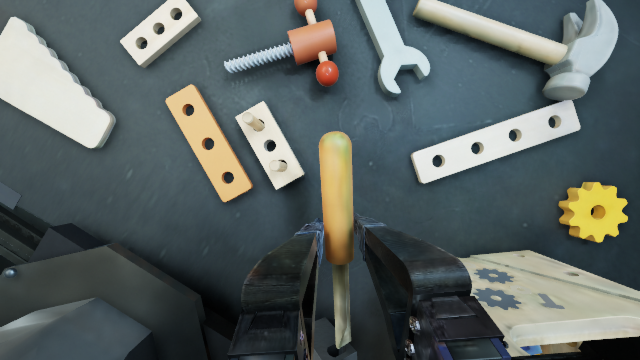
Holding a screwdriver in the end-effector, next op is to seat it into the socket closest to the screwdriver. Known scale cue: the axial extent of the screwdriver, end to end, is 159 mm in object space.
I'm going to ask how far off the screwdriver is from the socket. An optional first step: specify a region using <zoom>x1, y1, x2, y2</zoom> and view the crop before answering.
<zoom>290, 260, 390, 360</zoom>
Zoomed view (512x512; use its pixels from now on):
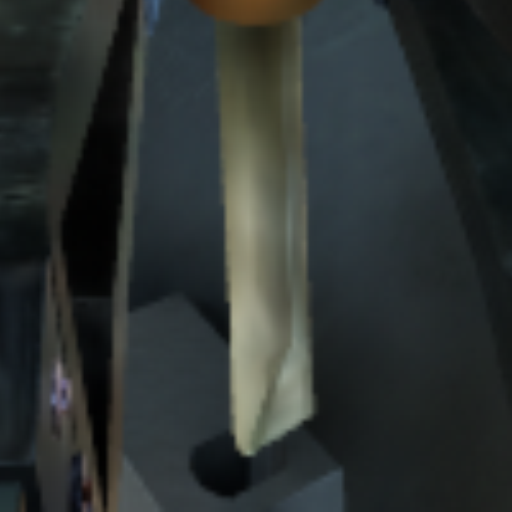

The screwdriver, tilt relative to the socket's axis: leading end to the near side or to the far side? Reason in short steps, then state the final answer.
Leading end at (274, 429)
50 mm back along its center line: (262, 146)
If it were straight, that would be at (261, 99)
The difference has a component of 39.0 px to the near side
At about 3.6 px/mm, that's 39.0 / 3.6 = 10.8 mm
Its tail end leans asin(10.8 / 50) = 12° that way, so its leading end points to the far side
So: Far side

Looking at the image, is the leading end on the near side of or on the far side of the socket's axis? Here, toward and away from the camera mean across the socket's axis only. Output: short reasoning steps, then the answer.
Leading end at (274, 429), socket at (239, 458)
Gap along the axis ≈ 7.9 mm
Pushed straight in, it lands at (276, 481)
Its miss has a component of 22.9 px to the near side
Scale that way ≈ 5.46 px/mm
Offset = 22.9 / 5.46 = 4.2 mm
So: Near side

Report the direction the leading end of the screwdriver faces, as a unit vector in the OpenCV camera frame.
[0.06, 0.97, 0.24]

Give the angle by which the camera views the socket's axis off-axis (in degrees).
50

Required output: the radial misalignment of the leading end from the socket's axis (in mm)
6.9

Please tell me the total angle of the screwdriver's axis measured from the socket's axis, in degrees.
13
